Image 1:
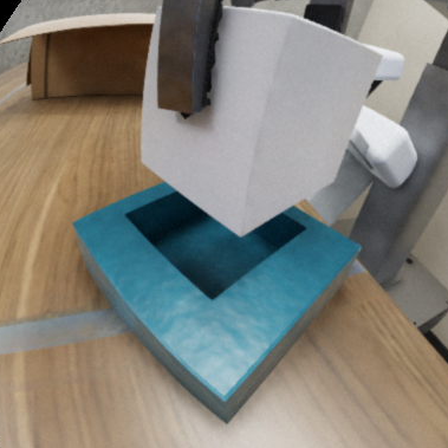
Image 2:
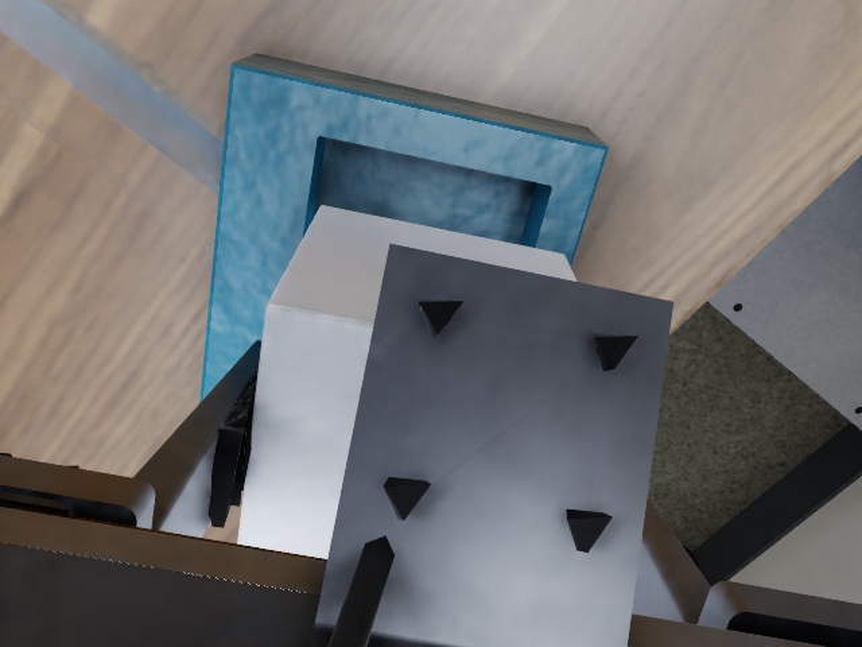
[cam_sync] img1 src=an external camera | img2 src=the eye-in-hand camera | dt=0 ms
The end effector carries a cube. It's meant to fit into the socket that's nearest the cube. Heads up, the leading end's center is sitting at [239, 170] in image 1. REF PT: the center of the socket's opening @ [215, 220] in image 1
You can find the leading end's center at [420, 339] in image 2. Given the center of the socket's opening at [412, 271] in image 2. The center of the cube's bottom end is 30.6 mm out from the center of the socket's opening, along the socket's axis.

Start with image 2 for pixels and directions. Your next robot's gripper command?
Shift the cube 3.0 mm left and 8.2 mm to the near side. Then guide it straight in.

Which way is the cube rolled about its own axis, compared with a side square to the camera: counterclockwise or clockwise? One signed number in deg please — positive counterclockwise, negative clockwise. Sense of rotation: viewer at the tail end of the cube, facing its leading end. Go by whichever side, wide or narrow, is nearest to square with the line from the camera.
-9
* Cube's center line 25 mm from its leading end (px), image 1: [250, 117]
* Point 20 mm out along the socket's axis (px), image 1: [219, 186]
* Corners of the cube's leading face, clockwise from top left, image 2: [320, 203], [565, 253], [505, 454], [289, 415]
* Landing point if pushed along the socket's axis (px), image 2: [421, 296]
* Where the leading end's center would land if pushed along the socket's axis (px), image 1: [231, 224]
